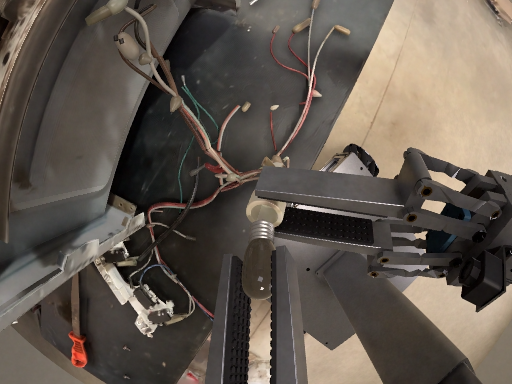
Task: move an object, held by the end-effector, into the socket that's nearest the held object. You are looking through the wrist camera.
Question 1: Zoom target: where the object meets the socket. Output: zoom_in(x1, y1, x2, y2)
zoom_in(180, 170, 320, 310)
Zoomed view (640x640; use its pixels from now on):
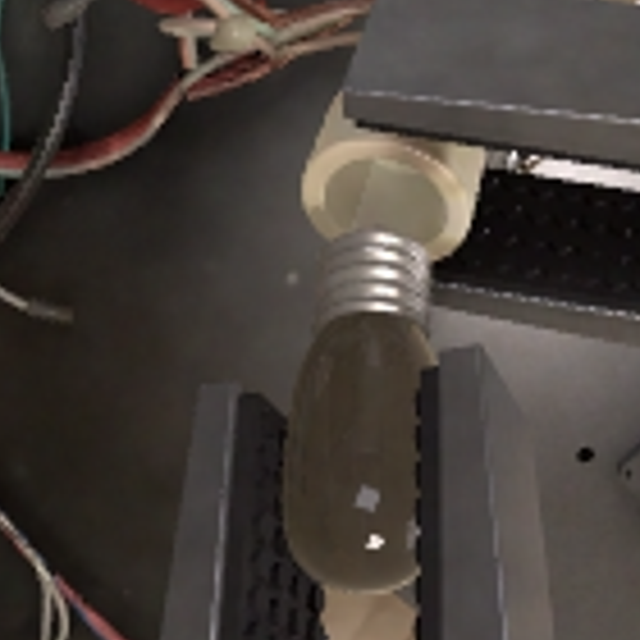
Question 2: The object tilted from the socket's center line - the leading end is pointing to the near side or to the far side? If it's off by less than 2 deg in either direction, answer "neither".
near side
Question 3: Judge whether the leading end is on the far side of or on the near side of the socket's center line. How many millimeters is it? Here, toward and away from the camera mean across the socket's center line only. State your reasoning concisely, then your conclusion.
Leading end at [375, 231], socket at [383, 208]
Gap along the axis ≈ 2.4 mm
Pushed straight in, it lands at [379, 218]
Its miss has a component of 11.0 px to the far side
Scale that way ≈ 5.7 px/mm
Offset = 11.0 / 5.7 = 1.9 mm
So: far side, 1.9 mm
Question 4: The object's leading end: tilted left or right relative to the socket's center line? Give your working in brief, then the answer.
Leading end at [375, 231]
30 mm back along its center line: [366, 452]
If it were straight, that would be at [312, 427]
The difference has a component of 59.8 px right
At about 9.46 px/mm, that's 59.8 / 9.46 = 6.3 mm
Its back end leans asin(6.3 / 30) = 12° that way, so its leading end points left
So: left
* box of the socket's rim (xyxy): [323, 160, 444, 252]
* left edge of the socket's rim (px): [324, 189]
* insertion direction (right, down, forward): [0.24, -0.60, 0.76]
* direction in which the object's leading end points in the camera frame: [0.05, -0.71, 0.70]
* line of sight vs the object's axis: 52 deg
